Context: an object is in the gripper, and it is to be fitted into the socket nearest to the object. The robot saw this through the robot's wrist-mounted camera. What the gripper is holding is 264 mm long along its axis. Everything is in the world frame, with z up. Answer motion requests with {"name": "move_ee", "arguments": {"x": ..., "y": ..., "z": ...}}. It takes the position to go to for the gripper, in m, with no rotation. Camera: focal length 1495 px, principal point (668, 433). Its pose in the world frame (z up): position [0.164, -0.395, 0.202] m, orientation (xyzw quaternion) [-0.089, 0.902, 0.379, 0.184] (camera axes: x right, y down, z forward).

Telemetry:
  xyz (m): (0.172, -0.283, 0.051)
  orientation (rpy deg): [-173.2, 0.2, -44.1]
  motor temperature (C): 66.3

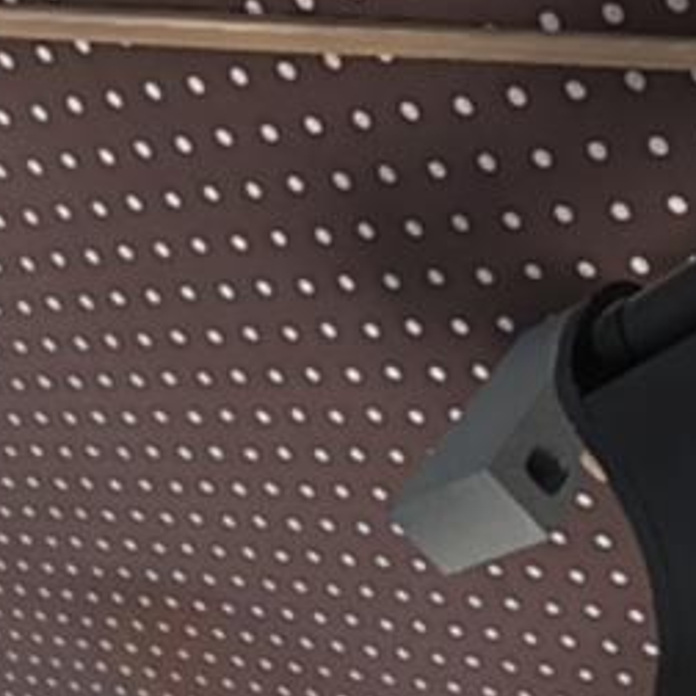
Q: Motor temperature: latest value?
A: 66.3 C

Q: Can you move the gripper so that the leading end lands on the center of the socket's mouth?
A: {"name": "move_ee", "arguments": {"x": 0.182, "y": -0.274, "z": 0.048}}
